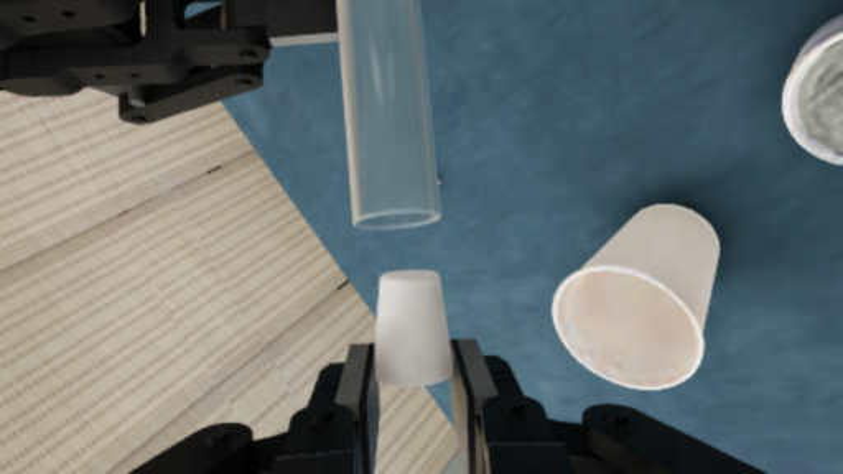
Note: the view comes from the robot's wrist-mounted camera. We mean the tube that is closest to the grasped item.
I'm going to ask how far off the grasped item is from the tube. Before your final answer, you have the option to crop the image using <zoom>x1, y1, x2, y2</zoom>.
<zoom>300, 190, 520, 410</zoom>
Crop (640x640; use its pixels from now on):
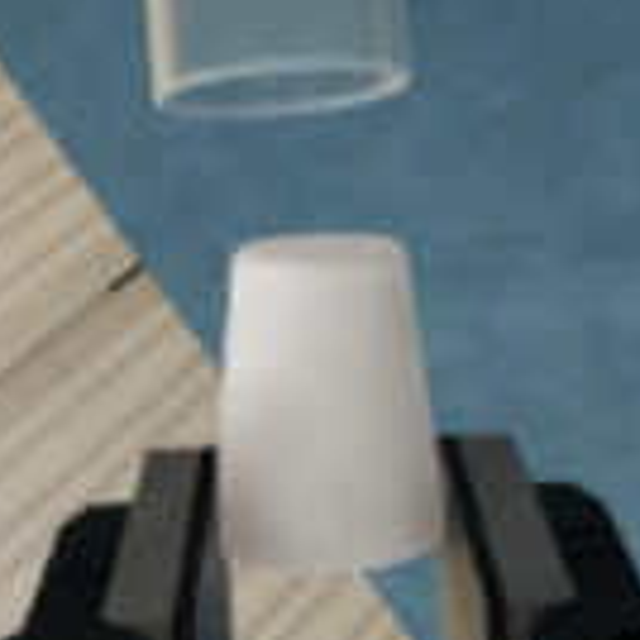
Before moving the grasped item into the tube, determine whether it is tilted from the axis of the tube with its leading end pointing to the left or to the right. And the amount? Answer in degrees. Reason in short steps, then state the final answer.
Leading end at (319,245)
20 mm back along its center line: (327,469)
If it were straight, that would be at (340,476)
The difference has a component of 11.9 px to the left
At about 11.46 px/mm, that's 11.9 / 11.46 = 1.0 mm
Its back end leans asin(1.0 / 20) = 3° that way, so its leading end points to the right
So: Right, 3°
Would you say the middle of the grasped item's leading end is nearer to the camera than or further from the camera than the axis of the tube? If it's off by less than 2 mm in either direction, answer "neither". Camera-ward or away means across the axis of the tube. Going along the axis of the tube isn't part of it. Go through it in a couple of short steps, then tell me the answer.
Leading end at (319,245), tube at (283,95)
Gap along the axis ≈ 11.4 mm
Pushed straight in, it lands at (307,117)
Its miss has a component of 24.4 px further from the camera
Scale that way ≈ 1.98 px/mm
Offset = 24.4 / 1.98 = 12.3 mm
So: Further
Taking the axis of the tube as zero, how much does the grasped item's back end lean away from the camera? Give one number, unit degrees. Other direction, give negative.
13
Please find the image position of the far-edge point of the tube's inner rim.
(286,114)
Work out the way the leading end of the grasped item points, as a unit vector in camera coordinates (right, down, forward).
[-0.03, -1.00, -0.08]
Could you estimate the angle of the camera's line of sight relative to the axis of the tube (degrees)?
80°
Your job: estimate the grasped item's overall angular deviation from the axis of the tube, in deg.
14°
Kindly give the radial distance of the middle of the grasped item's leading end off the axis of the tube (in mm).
12.5 mm
